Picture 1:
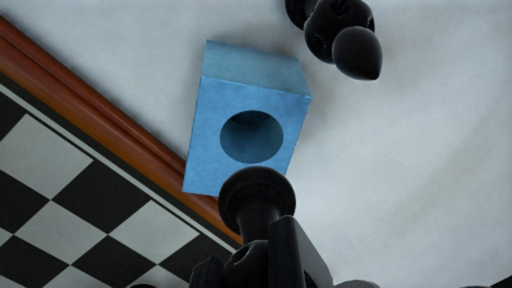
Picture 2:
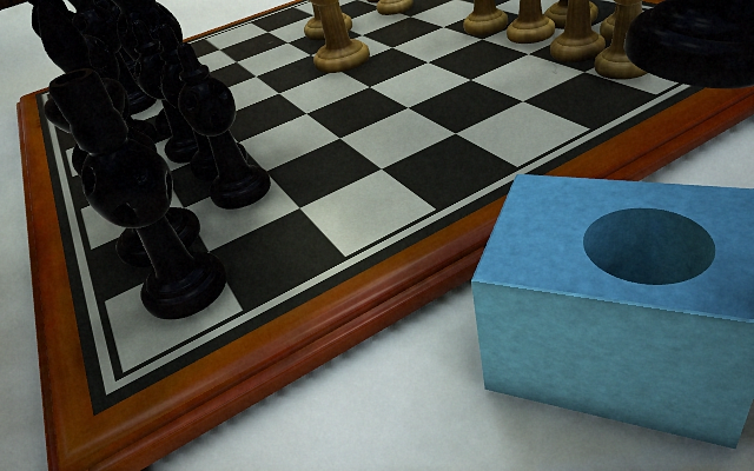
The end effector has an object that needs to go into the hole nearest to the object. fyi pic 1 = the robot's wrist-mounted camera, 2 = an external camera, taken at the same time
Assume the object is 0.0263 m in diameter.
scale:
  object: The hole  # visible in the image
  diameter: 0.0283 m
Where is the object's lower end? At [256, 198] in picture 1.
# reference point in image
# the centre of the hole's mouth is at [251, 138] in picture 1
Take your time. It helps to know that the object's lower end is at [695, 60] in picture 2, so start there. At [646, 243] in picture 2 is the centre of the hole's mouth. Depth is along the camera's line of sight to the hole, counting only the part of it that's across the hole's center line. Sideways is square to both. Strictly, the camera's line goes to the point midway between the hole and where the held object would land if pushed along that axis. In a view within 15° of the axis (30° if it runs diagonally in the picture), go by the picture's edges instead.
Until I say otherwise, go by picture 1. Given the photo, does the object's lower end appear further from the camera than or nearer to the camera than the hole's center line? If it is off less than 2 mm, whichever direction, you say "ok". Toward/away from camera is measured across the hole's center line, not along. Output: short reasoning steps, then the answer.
Picture 1: leading end at [256, 198], hole at [251, 138]
Picture 2: leading end at [695, 60], hole at [646, 243]
Let g be the gap along the axis, d the offset away from picture 1's camera, and s the offset to the right in picture 1
s ≈ 0.2 mm
In picture 1 it looks 20.7 mm out along the axis: 0.55 g + 0.84 d = 20.7
In picture 2 it looks 35.0 mm out along the axis: 0.77 g - 0.18 d - 0.61 s = 35.0
Solving: g = 44.6 mm, d = -4.5 mm
=> Nearer

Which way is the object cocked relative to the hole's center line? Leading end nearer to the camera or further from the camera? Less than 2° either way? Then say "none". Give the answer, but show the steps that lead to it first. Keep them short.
Leading end at [256, 198]
30 mm back along its center line: [261, 255]
If it were straight, that would be at [261, 270]
The difference has a component of 14.1 px nearer to the camera
At about 2.39 px/mm, that's 14.1 / 2.39 = 5.9 mm
Its tail end leans asin(5.9 / 30) = 11° that way, so its leading end points further from the camera
=> Further
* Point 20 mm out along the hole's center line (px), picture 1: [253, 165]
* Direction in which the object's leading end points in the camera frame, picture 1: [-0.04, -0.38, 0.92]
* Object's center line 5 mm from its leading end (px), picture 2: [705, 33]
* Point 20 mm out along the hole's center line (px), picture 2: [655, 172]
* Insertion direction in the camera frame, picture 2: [0.19, 0.78, 0.60]
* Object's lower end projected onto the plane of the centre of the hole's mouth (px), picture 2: [667, 242]
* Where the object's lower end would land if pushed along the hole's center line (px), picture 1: [251, 129]
